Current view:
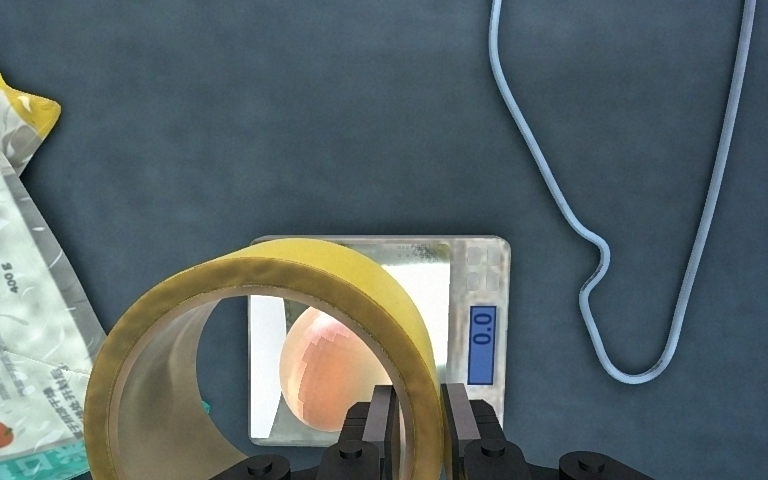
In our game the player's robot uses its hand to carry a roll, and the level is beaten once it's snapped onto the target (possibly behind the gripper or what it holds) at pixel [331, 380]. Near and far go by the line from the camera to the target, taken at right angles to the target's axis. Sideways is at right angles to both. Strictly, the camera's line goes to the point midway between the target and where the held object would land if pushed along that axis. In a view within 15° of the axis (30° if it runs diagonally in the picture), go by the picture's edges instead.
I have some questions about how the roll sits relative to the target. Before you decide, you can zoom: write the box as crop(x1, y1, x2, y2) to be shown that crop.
crop(30, 20, 490, 480)
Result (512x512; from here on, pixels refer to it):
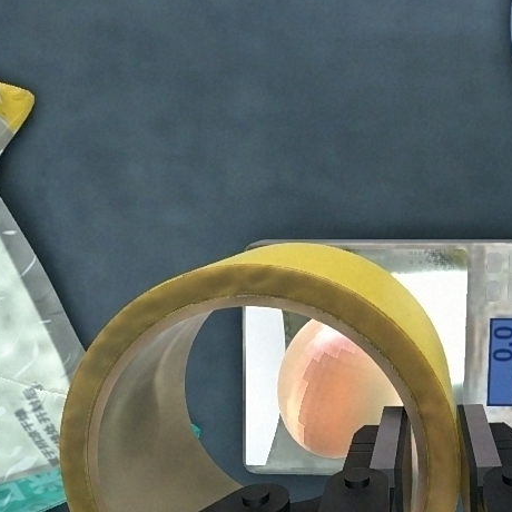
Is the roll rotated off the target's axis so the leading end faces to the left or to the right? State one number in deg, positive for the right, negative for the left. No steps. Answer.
0
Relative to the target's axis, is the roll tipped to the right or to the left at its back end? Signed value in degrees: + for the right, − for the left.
0
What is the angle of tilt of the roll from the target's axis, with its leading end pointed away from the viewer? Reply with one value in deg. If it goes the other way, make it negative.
-1
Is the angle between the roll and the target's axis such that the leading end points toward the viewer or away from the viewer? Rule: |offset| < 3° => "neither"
neither
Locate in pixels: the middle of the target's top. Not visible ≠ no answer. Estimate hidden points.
(335, 401)
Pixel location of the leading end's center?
(301, 391)
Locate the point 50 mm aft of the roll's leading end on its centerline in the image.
(257, 462)
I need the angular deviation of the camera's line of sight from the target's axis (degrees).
22°
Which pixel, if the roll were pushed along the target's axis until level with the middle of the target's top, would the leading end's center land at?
(303, 387)
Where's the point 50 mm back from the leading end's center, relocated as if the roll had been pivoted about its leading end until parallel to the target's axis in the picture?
(259, 460)
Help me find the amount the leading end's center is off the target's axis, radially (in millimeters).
12 mm
